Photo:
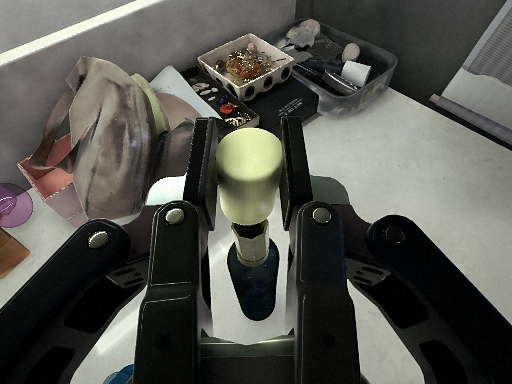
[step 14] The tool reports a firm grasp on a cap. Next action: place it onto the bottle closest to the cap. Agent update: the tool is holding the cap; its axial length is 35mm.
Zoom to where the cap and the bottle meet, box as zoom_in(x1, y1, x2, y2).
zoom_in(190, 140, 340, 290)
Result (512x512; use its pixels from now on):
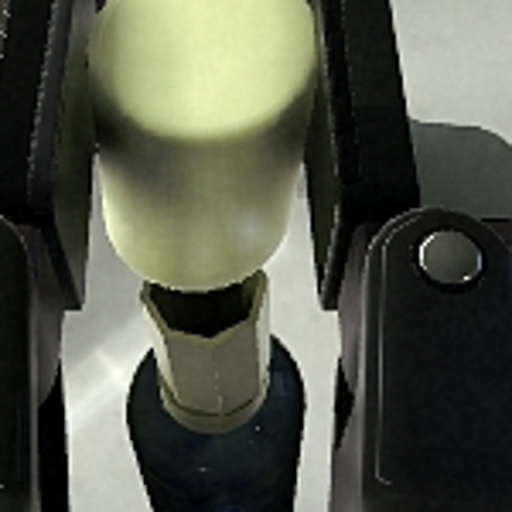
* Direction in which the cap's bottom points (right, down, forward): [-0.02, 0.52, 0.85]

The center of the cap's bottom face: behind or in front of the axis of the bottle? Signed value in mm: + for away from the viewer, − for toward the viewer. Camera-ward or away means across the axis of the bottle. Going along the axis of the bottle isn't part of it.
-2.7

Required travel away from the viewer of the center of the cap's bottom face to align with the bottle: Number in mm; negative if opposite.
2.7
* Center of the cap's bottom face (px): [198, 209]
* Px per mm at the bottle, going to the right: 6.3
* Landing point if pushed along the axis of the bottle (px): [211, 301]
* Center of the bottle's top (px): [204, 287]
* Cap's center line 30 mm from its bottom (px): [197, 72]
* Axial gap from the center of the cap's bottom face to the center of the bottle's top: 27.9 mm

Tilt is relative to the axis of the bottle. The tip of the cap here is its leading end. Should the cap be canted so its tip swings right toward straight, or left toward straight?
Right

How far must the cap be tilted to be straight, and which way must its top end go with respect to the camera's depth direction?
2 degrees, top end away from the camera
